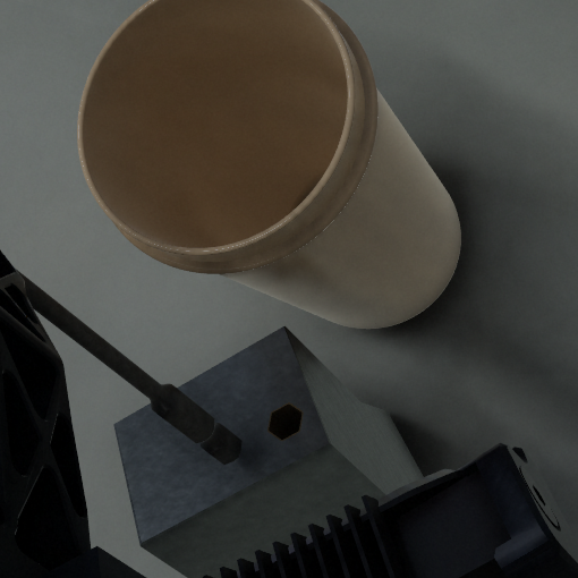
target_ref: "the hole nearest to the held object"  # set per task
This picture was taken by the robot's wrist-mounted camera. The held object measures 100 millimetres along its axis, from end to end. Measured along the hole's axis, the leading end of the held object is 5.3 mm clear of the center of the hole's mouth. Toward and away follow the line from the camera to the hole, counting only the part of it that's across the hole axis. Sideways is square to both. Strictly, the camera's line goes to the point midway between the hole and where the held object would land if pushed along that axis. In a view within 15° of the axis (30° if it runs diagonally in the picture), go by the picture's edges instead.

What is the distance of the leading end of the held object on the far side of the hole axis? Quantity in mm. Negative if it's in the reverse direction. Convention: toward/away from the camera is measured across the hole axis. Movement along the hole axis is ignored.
1.9
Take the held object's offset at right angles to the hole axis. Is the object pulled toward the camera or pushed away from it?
pushed
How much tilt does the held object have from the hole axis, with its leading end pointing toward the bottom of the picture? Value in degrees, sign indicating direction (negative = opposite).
-1
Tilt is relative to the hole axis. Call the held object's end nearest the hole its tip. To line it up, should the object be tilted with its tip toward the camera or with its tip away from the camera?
Tilt it 2° with its tip toward the camera.
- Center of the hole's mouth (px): (285,421)
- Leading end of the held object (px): (229,450)
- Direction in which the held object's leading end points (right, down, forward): [0.59, 0.53, 0.60]
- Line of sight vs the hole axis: 38 deg
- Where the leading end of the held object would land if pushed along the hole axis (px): (242,461)
